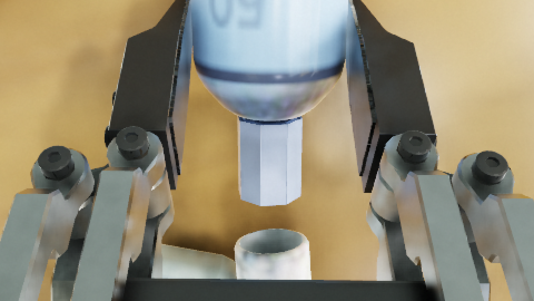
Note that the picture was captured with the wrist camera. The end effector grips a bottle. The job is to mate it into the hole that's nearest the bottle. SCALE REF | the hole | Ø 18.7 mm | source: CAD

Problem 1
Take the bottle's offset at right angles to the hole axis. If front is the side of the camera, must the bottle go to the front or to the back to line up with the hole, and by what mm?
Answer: To the back, 9.6 mm.
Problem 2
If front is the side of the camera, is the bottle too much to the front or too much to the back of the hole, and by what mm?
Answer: Too much to the front, 9.6 mm.
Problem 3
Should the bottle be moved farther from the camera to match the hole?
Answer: Yes
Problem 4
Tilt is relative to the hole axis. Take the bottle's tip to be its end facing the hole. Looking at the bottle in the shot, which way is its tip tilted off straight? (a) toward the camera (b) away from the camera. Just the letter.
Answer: b
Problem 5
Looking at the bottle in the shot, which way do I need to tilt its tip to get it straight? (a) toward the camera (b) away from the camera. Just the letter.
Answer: a
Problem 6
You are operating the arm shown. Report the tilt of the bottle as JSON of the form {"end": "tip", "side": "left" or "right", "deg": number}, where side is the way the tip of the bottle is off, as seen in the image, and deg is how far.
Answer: {"end": "tip", "side": "left", "deg": 4}
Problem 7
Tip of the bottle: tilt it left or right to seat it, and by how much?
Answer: Right by 4°
